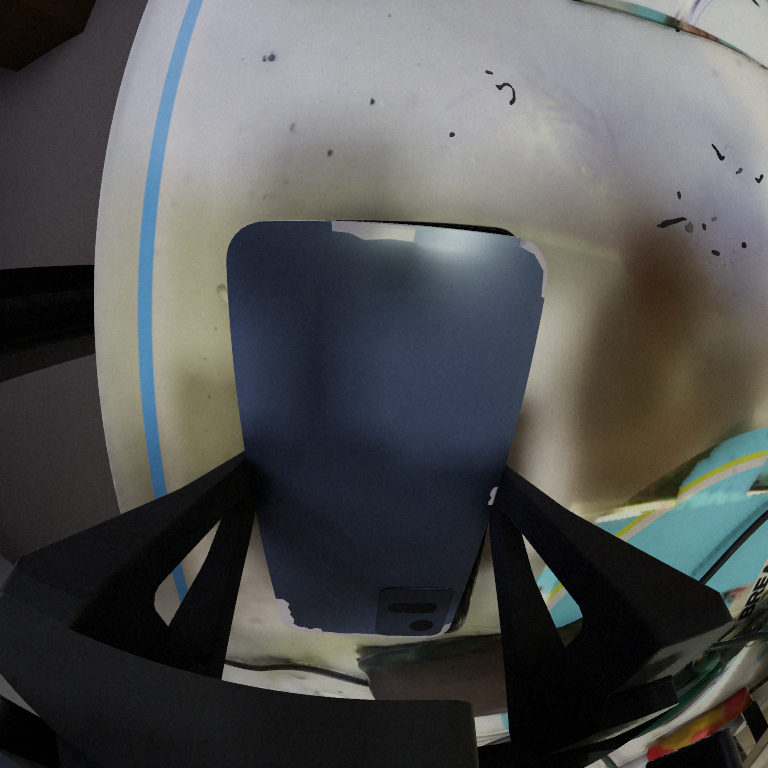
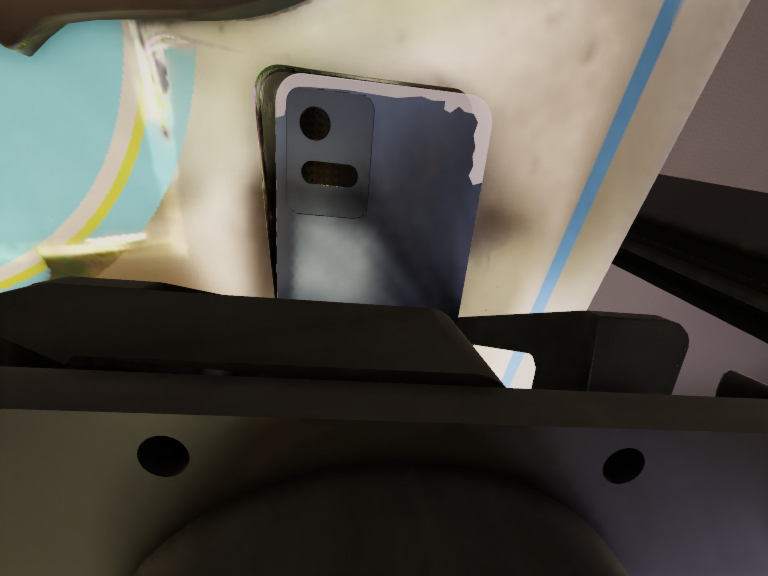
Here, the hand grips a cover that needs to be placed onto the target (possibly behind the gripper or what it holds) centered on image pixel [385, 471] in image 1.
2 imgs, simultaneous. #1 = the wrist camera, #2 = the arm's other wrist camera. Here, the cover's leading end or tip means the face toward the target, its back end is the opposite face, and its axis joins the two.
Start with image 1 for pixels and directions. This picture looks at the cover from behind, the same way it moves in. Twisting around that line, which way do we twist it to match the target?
Counterclockwise.

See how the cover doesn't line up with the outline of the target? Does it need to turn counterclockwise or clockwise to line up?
counterclockwise

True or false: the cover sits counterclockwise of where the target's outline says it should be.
False.

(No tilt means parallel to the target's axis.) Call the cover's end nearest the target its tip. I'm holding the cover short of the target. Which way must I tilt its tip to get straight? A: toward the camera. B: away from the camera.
B

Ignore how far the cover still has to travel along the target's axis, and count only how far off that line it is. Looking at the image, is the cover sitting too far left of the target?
Yes

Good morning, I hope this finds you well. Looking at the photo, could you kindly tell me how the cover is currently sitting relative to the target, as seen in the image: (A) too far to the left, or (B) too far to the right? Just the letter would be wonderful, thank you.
A

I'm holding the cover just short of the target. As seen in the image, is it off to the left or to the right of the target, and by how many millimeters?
To the left, 0.7 mm

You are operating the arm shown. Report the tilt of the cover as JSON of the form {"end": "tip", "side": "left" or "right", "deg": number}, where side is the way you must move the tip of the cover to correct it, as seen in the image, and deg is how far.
{"end": "tip", "side": "right", "deg": 10}

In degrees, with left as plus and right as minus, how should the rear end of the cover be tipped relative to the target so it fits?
+10°

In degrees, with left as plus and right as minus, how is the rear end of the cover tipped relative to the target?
-10°
